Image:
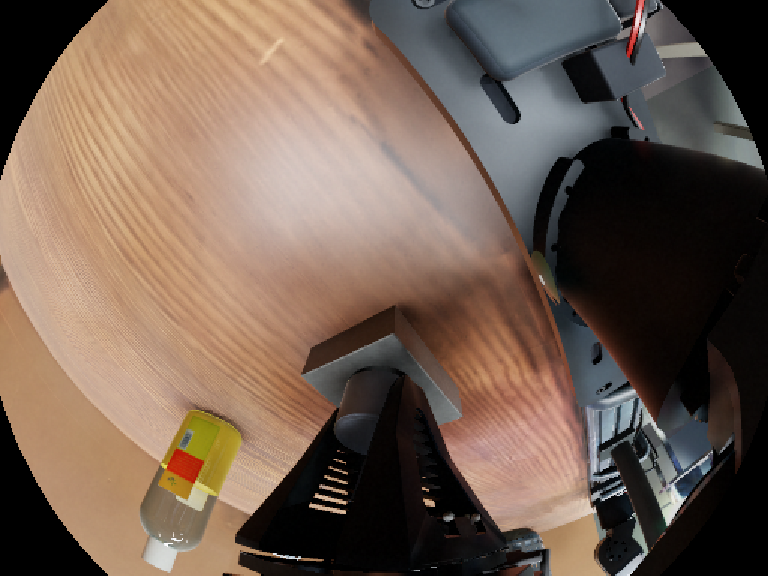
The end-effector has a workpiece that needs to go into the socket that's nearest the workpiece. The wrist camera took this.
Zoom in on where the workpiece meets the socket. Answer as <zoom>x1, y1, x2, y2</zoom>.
<zoom>340, 290, 500, 450</zoom>
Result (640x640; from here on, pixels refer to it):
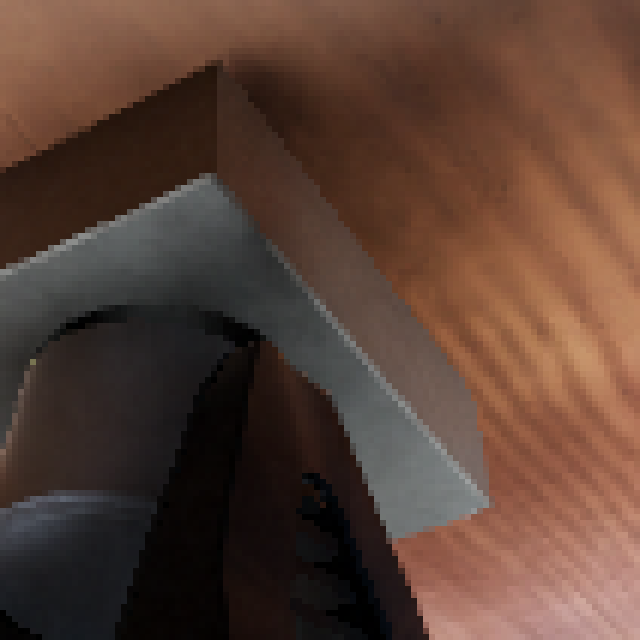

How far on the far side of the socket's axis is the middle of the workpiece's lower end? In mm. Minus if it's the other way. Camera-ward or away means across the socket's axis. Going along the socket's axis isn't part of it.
-2

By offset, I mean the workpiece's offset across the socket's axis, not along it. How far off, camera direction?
2 mm too close to the camera.

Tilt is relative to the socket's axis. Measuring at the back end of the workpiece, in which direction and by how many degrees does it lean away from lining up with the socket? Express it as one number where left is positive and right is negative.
+3.9°

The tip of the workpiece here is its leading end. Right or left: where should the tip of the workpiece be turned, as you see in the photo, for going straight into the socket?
left

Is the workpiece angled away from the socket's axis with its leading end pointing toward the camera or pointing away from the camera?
Away

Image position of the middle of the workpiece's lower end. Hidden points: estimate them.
x=155, y=417

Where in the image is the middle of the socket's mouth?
x=162, y=393

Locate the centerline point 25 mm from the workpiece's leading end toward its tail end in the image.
x=122, y=586

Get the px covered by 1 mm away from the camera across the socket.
5.0

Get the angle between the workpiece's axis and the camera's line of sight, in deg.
47.8°

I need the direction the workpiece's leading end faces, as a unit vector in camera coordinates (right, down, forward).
[0.12, -0.42, 0.90]

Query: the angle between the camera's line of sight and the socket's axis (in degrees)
50.1°

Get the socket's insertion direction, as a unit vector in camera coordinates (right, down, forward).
[0.06, -0.48, 0.87]

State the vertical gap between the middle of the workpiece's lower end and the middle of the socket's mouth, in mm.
6 mm

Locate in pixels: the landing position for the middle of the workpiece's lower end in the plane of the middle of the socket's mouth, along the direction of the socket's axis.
x=158, y=382

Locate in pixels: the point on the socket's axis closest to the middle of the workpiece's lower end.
x=159, y=428

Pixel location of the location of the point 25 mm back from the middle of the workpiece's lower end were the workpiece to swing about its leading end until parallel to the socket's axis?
x=138, y=596
